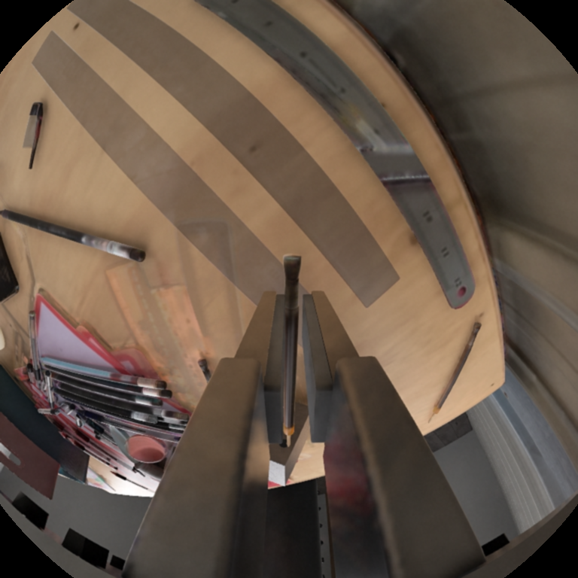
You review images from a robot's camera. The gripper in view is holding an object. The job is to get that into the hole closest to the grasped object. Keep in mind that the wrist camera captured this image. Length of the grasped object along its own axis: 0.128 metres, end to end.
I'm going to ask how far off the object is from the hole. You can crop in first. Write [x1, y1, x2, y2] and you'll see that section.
[260, 400, 360, 500]
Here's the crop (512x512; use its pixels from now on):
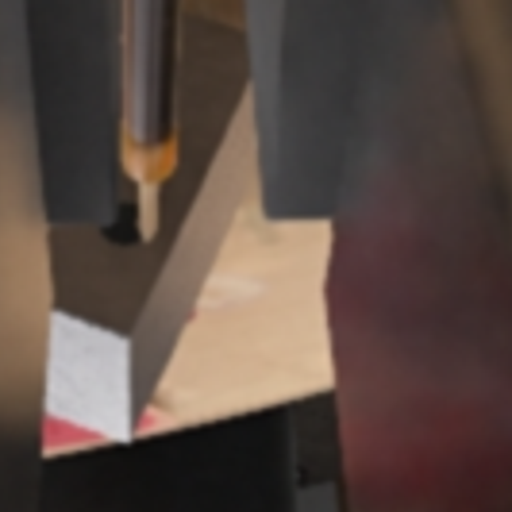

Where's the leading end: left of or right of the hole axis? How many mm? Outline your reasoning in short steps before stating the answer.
Leading end at (147, 238), hole at (124, 223)
Gap along the axis ≈ 1.7 mm
Pushed straight in, it lands at (147, 243)
Its miss has a component of 22.8 px right
Scale that way ≈ 7.72 px/mm
Offset = 22.8 / 7.72 = 3.0 mm
Answer: right, 3.0 mm

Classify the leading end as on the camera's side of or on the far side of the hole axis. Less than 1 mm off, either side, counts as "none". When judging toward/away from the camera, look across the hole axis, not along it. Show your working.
Leading end at (147, 238), hole at (124, 223)
Gap along the axis ≈ 1.7 mm
Pushed straight in, it lands at (147, 243)
Its miss has a component of 20.1 px towards the camera
Scale that way ≈ 6.46 px/mm
Offset = 20.1 / 6.46 = 3.1 mm
Answer: camera's side

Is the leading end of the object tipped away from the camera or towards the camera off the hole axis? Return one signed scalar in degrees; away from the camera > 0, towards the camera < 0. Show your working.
Leading end at (147, 238)
50 mm back along its center line: (152, 22)
If it were straight, that would be at (152, 22)
The difference has a component of 0.2 px towards the camera
At about 7.85 px/mm, that's 0.2 / 7.85 = 0.0 mm
Its rear end leans asin(0.0 / 50) = 0° that way
Answer: 0

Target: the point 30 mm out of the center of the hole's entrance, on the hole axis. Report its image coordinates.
(123, 108)

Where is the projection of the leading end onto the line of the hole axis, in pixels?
(124, 218)
